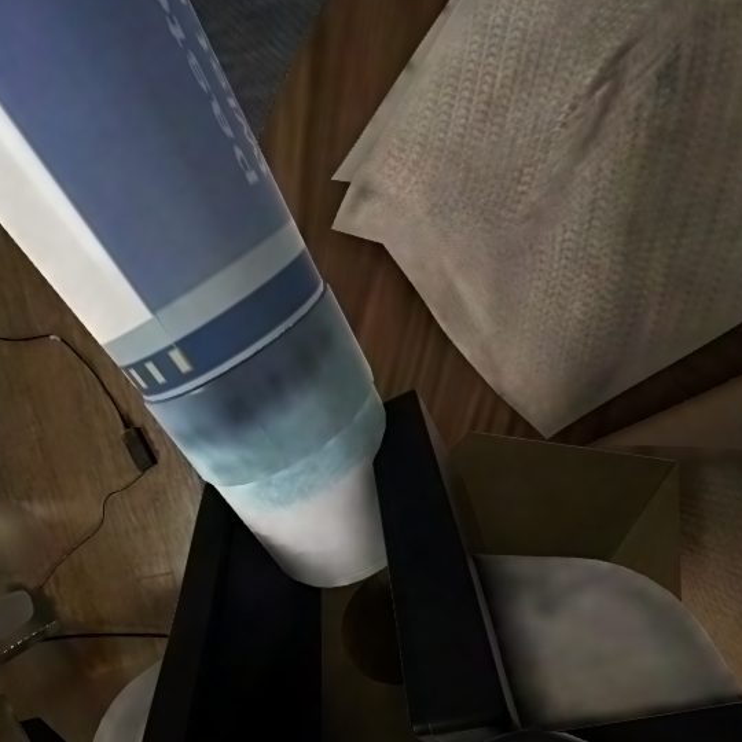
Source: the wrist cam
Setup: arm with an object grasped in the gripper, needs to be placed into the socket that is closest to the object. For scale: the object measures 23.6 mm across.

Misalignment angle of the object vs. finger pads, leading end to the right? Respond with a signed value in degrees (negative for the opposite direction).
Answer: -3
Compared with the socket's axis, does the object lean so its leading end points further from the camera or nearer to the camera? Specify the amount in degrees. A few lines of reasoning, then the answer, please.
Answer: Leading end at (351, 526)
50 mm back along its center line: (100, 131)
If it were straight, that would be at (108, 127)
The difference has a component of 1.1 px nearer to the camera
At about 3.48 px/mm, that's 1.1 / 3.48 = 0.3 mm
Its back end leans asin(0.3 / 50) = 0° that way
So: 0 degrees
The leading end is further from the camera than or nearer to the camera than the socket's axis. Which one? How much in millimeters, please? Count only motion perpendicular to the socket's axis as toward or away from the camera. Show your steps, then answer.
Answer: Leading end at (351, 526), socket at (405, 615)
Gap along the axis ≈ 25.2 mm
Pushed straight in, it lands at (411, 623)
Its miss has a component of 10.2 px nearer to the camera
Scale that way ≈ 4.7 px/mm
Offset = 10.2 / 4.7 = 2.2 mm
So: nearer, 2.2 mm
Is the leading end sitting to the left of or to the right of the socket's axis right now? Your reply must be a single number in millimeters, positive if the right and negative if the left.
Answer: +0.1
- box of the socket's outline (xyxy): [341, 559, 477, 684]
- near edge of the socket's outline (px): (440, 673)
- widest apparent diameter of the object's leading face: 158 px
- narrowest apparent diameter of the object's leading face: 99 px
